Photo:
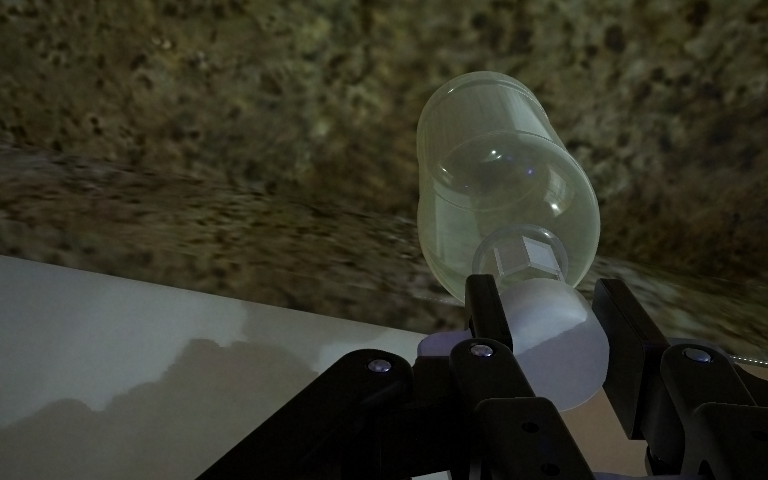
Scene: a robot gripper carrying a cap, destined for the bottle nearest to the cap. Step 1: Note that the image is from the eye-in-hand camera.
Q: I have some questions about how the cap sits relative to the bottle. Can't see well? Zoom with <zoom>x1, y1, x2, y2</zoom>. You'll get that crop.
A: <zoom>460, 210, 640, 390</zoom>
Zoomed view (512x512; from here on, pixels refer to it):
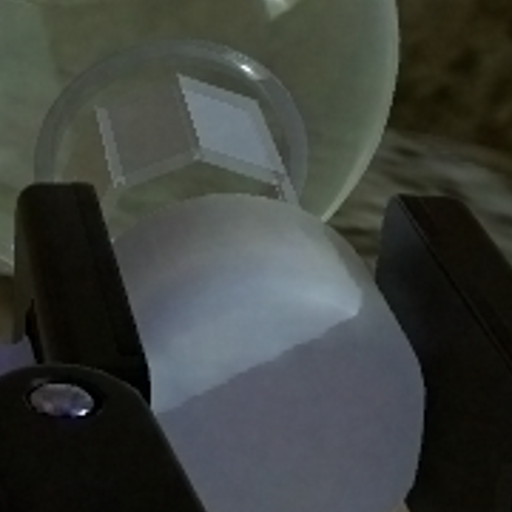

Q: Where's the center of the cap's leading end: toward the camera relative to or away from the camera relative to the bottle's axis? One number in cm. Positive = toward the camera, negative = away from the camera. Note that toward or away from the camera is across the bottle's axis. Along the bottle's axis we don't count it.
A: -0.16

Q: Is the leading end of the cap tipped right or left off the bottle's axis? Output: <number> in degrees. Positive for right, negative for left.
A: -2

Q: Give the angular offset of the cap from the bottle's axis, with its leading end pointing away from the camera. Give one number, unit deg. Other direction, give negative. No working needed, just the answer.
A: 9

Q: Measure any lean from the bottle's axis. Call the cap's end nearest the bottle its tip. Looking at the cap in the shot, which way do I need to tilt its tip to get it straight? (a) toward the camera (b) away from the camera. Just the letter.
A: a

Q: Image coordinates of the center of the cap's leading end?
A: (224, 339)

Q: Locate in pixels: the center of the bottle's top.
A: (195, 252)

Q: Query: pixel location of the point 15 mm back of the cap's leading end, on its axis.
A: (254, 413)

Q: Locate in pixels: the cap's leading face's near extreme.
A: (181, 199)

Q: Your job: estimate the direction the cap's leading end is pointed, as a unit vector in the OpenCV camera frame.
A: [0.05, -0.28, 0.96]

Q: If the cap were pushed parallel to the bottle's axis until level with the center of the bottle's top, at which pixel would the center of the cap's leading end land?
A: (202, 265)
